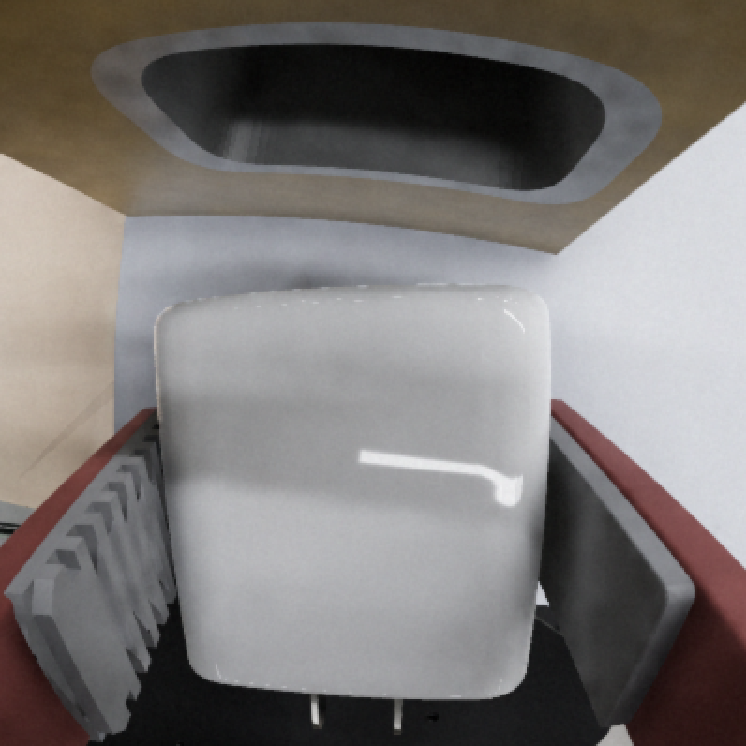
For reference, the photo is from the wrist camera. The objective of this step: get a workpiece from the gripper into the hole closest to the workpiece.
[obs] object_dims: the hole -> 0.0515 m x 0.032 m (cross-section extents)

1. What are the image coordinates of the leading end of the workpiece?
(351, 299)
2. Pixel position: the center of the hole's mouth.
(370, 121)
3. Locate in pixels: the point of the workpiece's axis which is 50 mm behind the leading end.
(359, 652)
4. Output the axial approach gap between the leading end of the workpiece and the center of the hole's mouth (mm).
22 mm
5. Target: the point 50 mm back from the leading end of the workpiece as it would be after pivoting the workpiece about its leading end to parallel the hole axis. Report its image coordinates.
(303, 650)
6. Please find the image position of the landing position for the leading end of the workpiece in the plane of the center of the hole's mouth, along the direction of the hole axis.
(372, 149)
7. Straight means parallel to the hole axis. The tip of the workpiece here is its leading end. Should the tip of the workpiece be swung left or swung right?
It should be swung right.
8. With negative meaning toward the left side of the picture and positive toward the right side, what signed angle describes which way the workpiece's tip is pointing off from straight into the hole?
-10°
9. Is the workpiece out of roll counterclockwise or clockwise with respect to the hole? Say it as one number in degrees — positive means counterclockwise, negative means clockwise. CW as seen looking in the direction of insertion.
1
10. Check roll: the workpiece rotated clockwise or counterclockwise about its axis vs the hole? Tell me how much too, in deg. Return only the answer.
Counterclockwise, 1°
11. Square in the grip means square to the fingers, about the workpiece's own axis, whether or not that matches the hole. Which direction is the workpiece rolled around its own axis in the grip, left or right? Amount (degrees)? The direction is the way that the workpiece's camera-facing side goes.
Left, 8°
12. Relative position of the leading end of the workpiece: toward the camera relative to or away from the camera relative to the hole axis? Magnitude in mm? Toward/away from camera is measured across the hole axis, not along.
Away, 8 mm
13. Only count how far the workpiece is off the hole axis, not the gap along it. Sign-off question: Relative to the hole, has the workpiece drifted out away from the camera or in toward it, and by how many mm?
Out away from the camera, 8 mm
